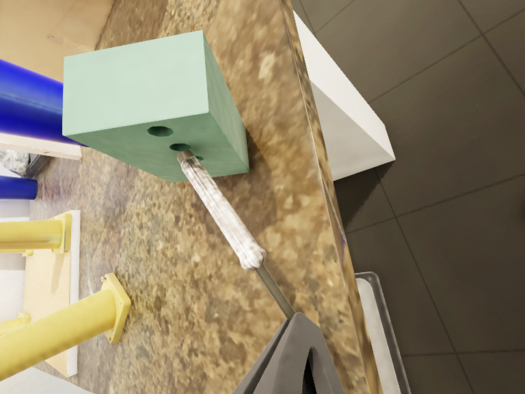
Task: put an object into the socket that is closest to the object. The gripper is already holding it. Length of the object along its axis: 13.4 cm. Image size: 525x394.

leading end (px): (183, 153)
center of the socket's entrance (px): (180, 147)
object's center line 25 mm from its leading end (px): (207, 189)
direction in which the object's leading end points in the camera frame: [-0.57, -0.80, 0.20]
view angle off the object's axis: 61.0°
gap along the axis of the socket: 2.9 mm
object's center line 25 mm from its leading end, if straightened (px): (185, 198)
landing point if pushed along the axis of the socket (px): (182, 148)

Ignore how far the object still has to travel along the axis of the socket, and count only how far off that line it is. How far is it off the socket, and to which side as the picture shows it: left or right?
1.2 mm to the right

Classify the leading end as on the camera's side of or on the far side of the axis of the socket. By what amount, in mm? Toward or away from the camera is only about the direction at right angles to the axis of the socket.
far side, 1.4 mm

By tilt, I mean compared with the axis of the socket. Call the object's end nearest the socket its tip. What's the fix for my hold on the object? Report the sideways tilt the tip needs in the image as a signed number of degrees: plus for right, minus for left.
26.4°

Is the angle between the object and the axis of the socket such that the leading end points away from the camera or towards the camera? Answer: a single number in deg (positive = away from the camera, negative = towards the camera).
12.7

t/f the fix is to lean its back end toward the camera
false
